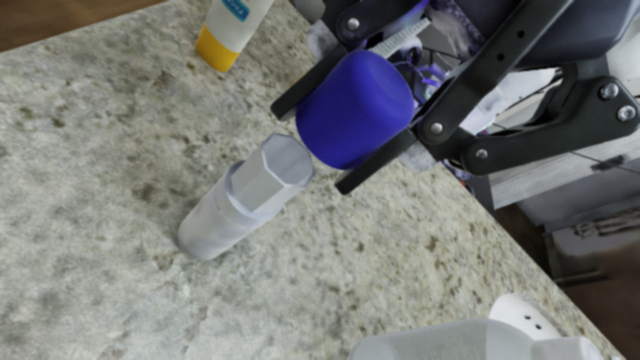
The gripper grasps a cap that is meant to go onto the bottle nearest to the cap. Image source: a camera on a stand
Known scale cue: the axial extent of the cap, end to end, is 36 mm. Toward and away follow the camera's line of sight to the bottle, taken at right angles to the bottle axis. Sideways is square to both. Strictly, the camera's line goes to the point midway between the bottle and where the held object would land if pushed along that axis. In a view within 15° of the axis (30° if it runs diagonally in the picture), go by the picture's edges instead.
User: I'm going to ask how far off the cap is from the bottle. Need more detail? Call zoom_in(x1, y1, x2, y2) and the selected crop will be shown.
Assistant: zoom_in(220, 10, 450, 240)
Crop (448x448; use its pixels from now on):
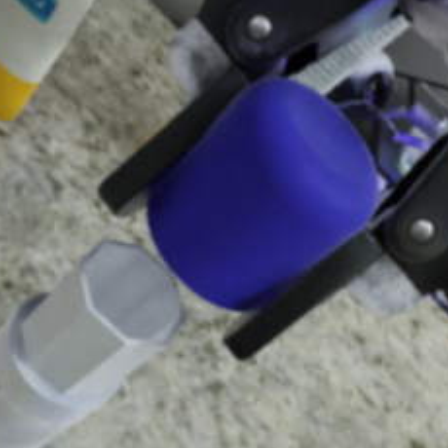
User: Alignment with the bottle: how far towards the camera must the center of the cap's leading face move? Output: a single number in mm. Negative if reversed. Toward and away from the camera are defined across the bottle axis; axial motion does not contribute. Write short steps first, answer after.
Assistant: Leading end at (213, 241), bottle at (134, 291)
Gap along the axis ≈ 21.3 mm
Pushed straight on, it lands at (160, 286)
Its miss has a component of 22.4 px further from the camera
Scale that way ≈ 2.79 px/mm
Offset = 22.4 / 2.79 = 8.0 mm
Answer: 8.0
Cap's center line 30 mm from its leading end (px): (307, 156)
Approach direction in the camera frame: [-0.61, 0.43, 0.67]
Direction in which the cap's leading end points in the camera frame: [-0.59, 0.45, 0.67]
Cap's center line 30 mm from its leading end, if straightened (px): (310, 160)
